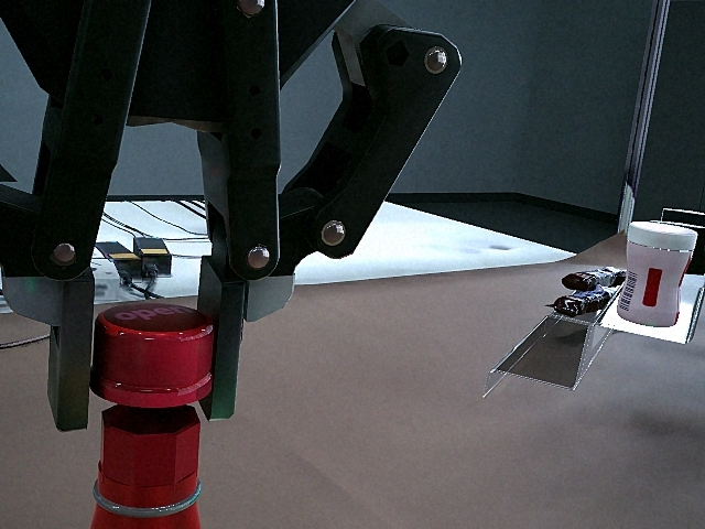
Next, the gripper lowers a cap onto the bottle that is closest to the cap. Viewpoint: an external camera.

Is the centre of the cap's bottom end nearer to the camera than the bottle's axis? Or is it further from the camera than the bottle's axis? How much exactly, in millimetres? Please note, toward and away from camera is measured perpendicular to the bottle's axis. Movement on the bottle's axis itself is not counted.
further, 3.3 mm
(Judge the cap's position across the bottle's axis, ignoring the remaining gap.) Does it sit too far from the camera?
Yes.
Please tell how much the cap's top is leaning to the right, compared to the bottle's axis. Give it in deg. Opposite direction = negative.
1
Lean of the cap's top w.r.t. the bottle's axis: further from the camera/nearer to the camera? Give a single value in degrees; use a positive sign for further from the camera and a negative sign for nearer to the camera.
0
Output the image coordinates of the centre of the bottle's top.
(150, 416)
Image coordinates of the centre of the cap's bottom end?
(151, 384)
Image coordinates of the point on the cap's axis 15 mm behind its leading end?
(155, 325)
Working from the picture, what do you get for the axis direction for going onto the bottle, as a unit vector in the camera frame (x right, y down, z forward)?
[-0.10, 0.97, 0.22]
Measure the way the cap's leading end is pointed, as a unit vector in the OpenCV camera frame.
[-0.11, 0.97, 0.21]
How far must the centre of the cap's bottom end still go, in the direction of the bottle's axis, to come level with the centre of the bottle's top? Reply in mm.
7.1 mm
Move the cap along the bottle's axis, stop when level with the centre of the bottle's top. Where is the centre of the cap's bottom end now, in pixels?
(150, 411)
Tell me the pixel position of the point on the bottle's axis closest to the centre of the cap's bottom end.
(152, 389)
